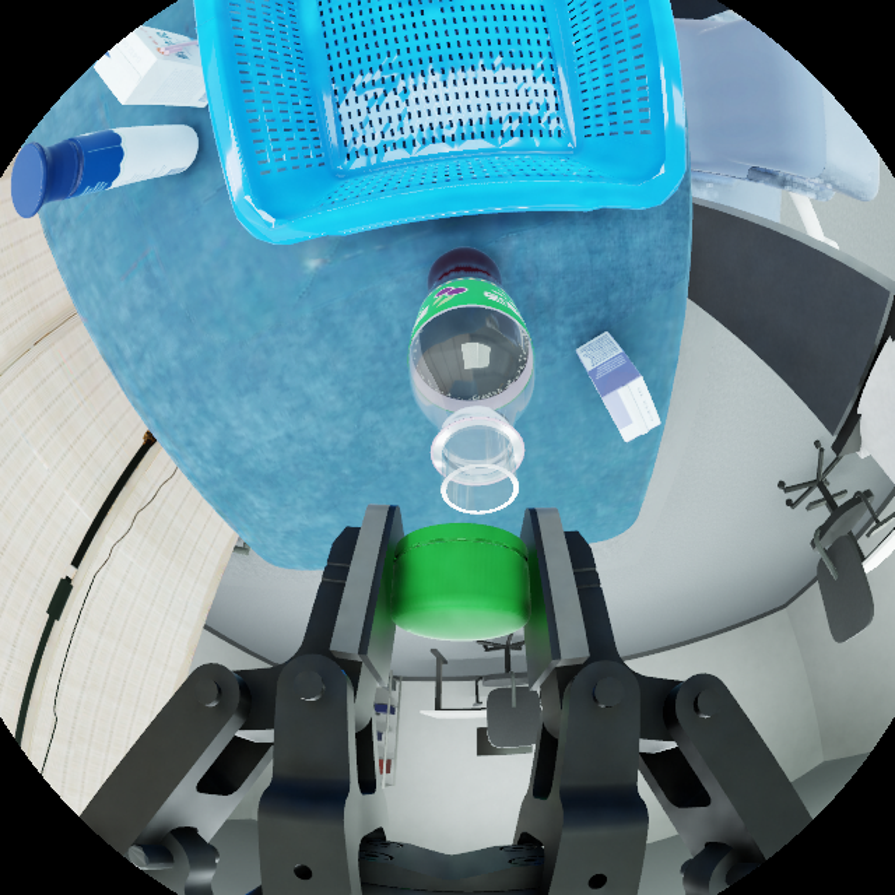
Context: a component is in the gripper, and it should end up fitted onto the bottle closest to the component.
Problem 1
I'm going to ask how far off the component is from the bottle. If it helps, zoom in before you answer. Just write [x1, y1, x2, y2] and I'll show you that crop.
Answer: [120, 350, 570, 800]
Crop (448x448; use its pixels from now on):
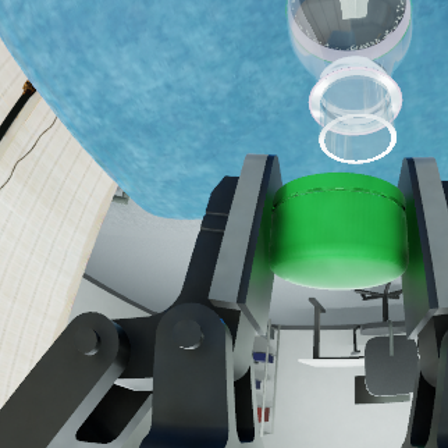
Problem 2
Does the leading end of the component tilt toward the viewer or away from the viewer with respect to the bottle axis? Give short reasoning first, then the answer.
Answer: Leading end at [339, 206]
10 mm back along its center line: [338, 245]
If it were straight, that would be at [339, 245]
The difference has a component of 1.0 px away from the viewer
At about 1.78 px/mm, that's 1.0 / 1.78 = 0.6 mm
Its back end leans asin(0.6 / 10) = 3° that way, so its leading end points toward the viewer
Answer: toward
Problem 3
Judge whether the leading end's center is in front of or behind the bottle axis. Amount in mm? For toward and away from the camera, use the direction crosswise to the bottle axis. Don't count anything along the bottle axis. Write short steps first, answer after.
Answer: Leading end at [339, 206], bottle at [357, 140]
Gap along the axis ≈ 32.2 mm
Pushed straight on, it lands at [338, 108]
Its miss has a component of 32.6 px toward the viewer
Scale that way ≈ 2.21 px/mm
Offset = 32.6 / 2.21 = 14.8 mm
Answer: in front, 14.8 mm
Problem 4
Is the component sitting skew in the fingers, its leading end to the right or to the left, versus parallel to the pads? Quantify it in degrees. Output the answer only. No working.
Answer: left, 1°
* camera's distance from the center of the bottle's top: 11.5 cm
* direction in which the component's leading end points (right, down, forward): [0.03, -0.72, 0.69]
